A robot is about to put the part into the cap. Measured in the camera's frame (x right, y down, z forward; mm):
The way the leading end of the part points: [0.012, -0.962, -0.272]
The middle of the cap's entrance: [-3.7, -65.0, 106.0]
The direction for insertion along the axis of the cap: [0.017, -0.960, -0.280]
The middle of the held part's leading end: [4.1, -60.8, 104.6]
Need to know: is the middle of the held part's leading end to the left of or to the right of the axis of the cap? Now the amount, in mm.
8 mm right
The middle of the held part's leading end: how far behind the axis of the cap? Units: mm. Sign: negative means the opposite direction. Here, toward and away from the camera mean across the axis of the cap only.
-3
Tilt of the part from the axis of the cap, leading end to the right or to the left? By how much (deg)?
0°
